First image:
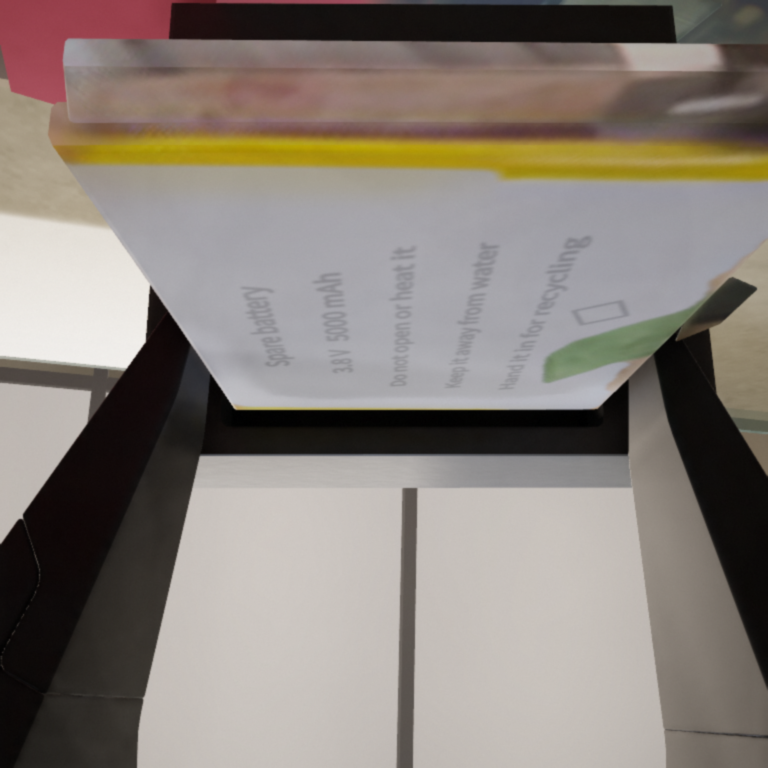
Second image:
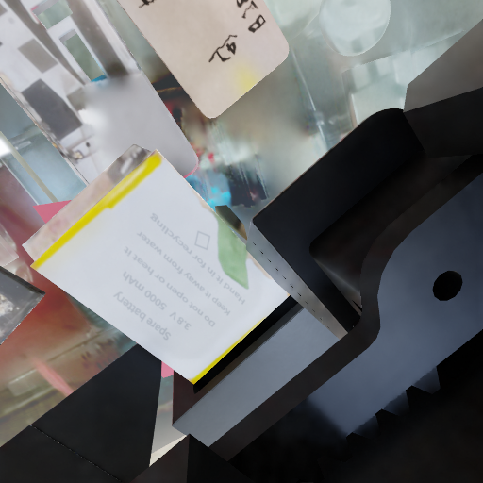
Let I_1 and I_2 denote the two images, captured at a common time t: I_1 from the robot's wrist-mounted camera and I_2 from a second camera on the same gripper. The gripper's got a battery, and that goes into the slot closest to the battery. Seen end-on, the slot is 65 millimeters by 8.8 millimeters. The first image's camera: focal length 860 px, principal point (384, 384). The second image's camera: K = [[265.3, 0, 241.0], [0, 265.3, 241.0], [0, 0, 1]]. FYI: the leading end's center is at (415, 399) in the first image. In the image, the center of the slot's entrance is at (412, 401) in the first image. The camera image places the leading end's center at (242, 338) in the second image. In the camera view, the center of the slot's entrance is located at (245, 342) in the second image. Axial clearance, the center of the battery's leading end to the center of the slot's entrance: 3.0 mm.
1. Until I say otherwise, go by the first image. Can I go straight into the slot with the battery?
Yes. It's lined up and straight, so slide it straight in.

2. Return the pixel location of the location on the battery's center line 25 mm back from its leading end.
(421, 353)

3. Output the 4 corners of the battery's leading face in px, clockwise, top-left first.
(240, 386), (590, 387), (591, 412), (239, 411)

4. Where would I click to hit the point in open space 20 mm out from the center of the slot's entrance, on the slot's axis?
(418, 367)

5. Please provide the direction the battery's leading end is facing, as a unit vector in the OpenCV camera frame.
[0.00, 0.27, 0.96]

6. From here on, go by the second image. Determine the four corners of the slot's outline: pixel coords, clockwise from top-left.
(192, 381), (293, 291), (301, 300), (193, 395)

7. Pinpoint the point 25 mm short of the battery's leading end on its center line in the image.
(204, 305)

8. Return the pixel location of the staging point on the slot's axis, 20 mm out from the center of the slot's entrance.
(217, 316)

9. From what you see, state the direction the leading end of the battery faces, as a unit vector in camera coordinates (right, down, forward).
[0.64, 0.69, 0.35]

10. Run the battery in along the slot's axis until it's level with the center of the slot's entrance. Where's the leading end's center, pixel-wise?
(246, 342)

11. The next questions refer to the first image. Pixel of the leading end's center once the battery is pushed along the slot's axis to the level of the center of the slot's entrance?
(414, 403)

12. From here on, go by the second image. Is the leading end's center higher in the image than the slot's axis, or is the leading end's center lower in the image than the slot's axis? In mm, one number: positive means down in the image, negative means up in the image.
-0.2
